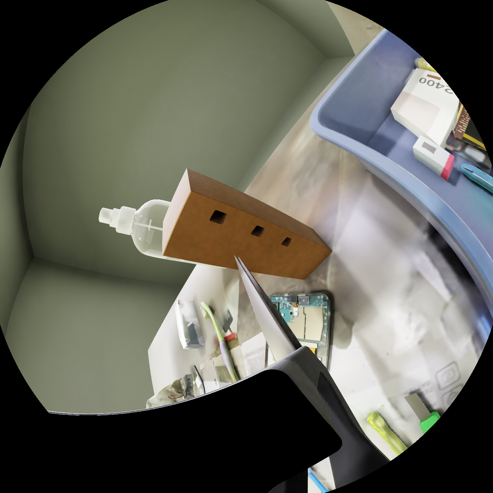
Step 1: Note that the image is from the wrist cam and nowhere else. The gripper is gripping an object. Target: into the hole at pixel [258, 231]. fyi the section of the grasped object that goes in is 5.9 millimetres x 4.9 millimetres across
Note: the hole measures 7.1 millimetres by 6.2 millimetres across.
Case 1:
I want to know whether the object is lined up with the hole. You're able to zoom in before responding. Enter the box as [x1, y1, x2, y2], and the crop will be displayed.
[180, 190, 290, 300]
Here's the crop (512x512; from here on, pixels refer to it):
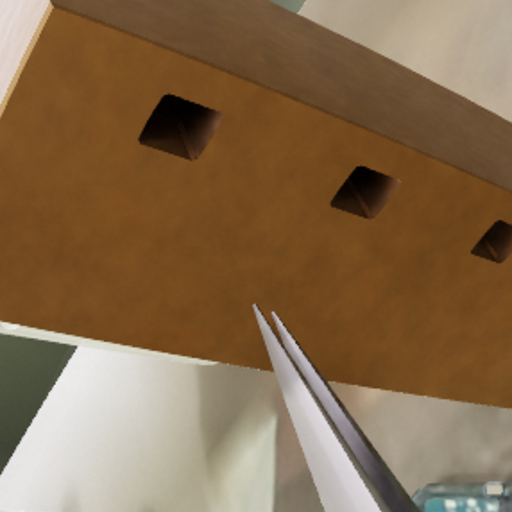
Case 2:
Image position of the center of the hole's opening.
(365, 193)
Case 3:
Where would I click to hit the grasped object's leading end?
(264, 308)
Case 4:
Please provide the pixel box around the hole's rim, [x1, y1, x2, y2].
[327, 163, 403, 220]
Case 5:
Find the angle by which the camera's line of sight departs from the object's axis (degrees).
48 degrees
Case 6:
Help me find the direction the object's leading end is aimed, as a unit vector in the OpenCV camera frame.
[-0.38, -0.63, 0.68]
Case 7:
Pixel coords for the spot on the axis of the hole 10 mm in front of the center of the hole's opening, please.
(401, 250)
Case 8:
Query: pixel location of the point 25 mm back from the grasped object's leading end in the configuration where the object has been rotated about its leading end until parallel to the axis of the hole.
(342, 489)
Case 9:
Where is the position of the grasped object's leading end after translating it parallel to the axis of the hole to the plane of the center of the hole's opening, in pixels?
(251, 279)
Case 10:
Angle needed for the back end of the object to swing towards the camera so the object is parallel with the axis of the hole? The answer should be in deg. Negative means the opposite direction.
-1
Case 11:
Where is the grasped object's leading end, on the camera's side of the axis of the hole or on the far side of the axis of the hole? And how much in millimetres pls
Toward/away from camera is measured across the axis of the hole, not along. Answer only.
far side, 4.0 mm
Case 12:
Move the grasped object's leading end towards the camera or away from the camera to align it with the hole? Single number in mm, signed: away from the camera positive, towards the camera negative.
-4.0
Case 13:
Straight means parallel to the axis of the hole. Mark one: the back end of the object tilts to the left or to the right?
right
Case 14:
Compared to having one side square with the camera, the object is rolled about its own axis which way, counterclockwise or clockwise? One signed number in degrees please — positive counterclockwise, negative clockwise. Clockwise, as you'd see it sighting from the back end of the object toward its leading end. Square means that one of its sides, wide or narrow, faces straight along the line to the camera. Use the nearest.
30
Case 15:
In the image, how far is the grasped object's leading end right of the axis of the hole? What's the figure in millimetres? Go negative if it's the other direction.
-16.4
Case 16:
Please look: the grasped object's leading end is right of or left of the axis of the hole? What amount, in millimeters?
left, 16.4 mm
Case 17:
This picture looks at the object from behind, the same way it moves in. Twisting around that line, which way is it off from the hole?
Clockwise.
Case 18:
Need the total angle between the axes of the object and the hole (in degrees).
3 degrees
